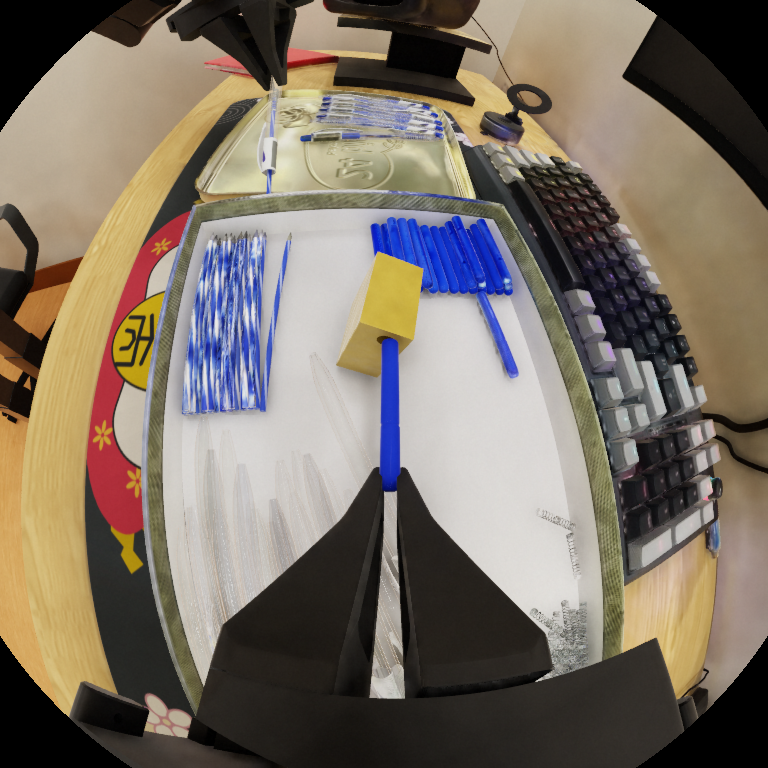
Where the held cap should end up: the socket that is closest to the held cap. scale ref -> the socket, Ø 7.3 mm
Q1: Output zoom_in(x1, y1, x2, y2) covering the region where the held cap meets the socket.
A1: zoom_in(320, 320, 430, 430)
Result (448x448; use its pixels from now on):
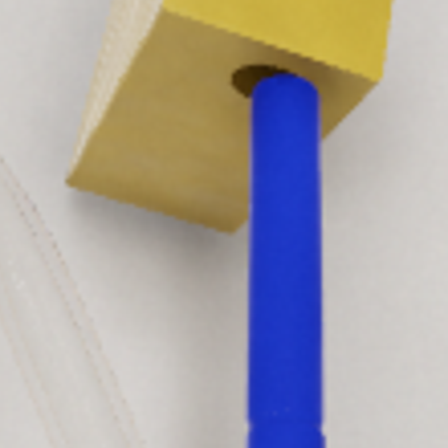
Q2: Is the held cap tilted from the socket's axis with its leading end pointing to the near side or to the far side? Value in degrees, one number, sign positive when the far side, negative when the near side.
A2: +6
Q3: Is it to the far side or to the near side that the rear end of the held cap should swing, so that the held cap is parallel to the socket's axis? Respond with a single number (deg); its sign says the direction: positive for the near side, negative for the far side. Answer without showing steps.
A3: -6
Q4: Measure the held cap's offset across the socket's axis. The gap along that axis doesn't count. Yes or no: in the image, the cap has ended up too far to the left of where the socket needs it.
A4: No
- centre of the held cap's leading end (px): (285, 93)
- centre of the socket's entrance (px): (268, 85)
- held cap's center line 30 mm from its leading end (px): (285, 387)
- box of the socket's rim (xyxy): [230, 64, 306, 105]
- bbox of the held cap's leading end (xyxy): [250, 73, 319, 113]
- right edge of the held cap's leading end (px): (319, 96)
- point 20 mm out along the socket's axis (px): (232, 278)
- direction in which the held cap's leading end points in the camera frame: [0.01, -0.88, 0.47]
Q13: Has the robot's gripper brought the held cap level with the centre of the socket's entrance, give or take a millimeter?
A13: yes
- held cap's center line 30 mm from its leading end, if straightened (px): (230, 394)
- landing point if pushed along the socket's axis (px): (286, 88)
